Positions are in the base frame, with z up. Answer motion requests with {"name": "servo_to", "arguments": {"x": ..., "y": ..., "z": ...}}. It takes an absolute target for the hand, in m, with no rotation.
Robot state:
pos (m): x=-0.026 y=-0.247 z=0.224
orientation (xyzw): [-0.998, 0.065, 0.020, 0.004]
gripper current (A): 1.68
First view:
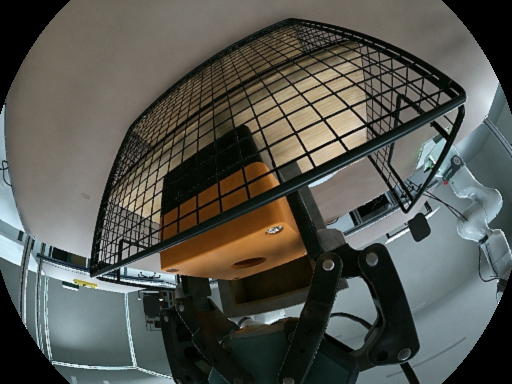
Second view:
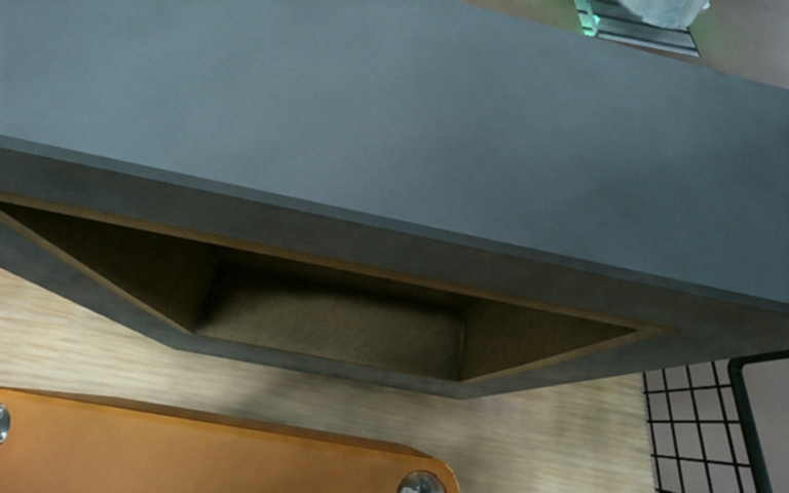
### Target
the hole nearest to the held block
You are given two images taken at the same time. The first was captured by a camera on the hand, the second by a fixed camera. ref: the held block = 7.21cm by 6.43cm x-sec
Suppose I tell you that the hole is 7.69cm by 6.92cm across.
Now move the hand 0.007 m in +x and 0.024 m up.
{"name": "servo_to", "arguments": {"x": -0.019, "y": -0.247, "z": 0.248}}
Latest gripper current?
1.68 A
